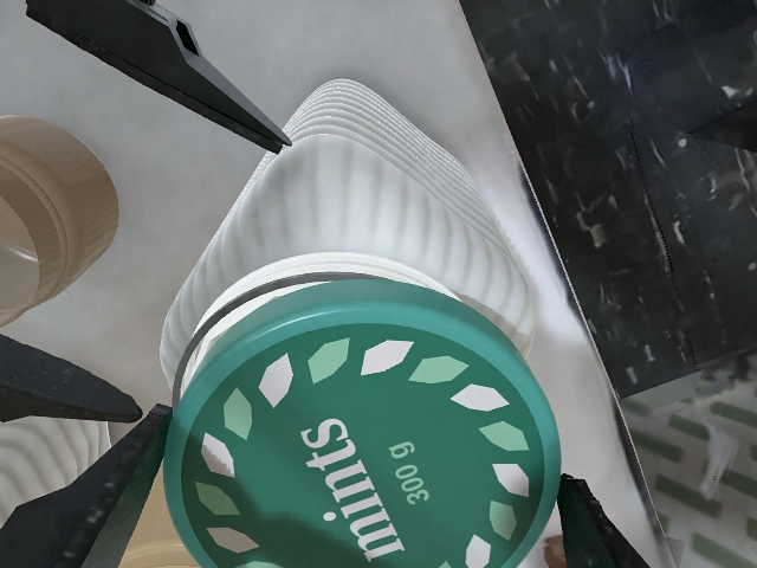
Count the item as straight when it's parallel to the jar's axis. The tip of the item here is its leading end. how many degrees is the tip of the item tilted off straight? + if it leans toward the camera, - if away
-7°

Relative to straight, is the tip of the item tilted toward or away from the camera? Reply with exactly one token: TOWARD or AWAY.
AWAY

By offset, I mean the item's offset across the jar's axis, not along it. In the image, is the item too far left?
No

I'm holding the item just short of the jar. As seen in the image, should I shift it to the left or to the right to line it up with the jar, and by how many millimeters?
To the left, 6.7 mm

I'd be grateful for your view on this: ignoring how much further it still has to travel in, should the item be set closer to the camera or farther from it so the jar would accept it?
farther

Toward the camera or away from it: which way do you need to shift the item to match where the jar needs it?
Away

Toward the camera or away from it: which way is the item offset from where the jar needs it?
Toward

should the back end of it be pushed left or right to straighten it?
left

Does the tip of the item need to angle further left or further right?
Further right
